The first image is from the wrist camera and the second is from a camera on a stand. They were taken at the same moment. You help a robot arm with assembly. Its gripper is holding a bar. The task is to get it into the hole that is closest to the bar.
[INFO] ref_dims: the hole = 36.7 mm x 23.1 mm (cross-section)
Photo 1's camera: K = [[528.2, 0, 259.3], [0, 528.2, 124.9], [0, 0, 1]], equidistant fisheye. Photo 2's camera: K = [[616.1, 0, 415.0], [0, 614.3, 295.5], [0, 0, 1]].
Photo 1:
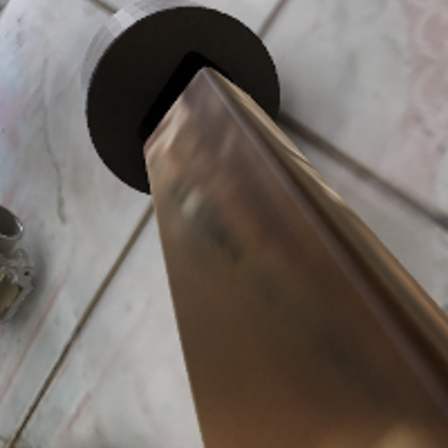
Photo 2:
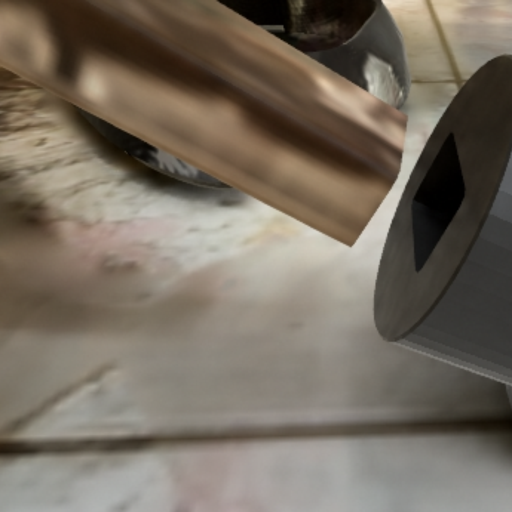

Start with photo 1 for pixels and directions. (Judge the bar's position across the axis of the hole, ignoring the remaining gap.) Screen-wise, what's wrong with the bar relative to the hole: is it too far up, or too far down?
It's too far down on the screen.
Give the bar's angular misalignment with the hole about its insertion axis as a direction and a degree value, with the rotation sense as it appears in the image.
clockwise 2.4 deg
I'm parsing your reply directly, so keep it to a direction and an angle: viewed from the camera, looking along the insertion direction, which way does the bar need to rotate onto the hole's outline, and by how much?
counterclockwise 2.4°
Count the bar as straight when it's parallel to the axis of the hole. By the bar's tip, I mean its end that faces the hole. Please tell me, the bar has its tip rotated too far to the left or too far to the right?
Too far to the right.
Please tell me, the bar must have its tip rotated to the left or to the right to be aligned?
To the left.
